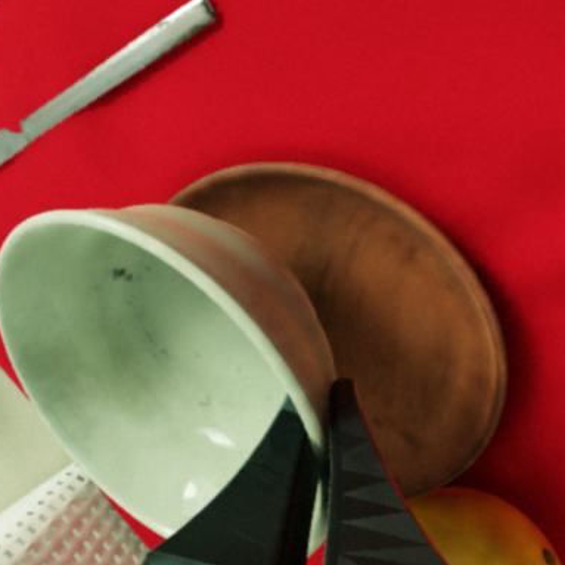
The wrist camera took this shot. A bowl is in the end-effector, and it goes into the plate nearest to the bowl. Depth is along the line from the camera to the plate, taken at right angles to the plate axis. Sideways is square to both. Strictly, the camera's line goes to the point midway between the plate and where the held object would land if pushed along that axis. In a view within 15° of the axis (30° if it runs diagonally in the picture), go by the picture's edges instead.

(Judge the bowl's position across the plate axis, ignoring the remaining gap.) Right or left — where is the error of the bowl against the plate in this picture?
Left
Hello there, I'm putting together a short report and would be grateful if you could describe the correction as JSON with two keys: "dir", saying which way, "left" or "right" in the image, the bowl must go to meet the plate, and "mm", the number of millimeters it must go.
{"dir": "right", "mm": 29}
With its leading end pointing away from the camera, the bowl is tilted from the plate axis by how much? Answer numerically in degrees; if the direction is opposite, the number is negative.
-9
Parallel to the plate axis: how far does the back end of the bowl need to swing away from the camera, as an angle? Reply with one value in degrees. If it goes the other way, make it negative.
-9
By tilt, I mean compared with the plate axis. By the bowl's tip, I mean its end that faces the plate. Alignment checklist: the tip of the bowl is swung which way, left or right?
right
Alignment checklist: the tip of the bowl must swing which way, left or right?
left
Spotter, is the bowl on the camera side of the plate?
Yes
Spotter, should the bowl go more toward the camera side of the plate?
No
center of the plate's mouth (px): [287, 350]
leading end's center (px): [219, 314]
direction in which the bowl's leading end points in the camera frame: [0.54, -0.41, 0.73]
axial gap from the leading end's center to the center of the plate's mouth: 13 mm
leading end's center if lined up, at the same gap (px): [276, 370]
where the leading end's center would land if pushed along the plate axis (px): [233, 297]
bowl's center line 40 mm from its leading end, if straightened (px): [164, 379]
